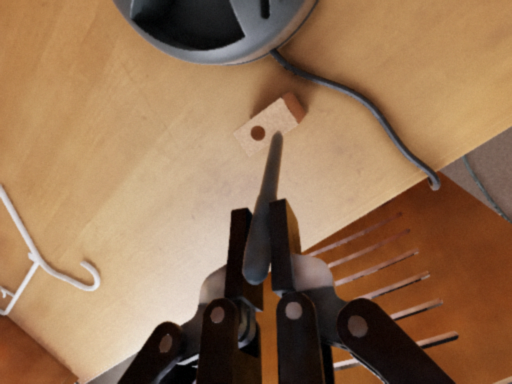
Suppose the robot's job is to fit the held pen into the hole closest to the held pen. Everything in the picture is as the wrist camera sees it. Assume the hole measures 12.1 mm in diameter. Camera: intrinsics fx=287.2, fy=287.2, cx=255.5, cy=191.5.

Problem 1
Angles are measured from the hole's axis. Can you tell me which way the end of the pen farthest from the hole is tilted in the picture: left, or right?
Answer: Right
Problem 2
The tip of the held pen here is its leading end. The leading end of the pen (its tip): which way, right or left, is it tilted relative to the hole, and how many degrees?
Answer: Left, 9°
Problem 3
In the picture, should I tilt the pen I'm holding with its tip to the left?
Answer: No
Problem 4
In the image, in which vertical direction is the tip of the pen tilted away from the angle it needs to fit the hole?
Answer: Up
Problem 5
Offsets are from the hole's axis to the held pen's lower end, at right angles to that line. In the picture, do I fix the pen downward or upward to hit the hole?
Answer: Fix it downward in the picture.
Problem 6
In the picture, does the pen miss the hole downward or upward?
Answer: It misses upward in the picture.
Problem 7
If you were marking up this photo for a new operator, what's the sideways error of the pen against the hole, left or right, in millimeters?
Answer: Right, 19 mm
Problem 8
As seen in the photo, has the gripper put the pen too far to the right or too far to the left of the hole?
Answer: It has put it too far to the right.
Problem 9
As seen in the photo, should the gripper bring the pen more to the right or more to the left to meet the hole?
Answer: It should bring it more to the left.
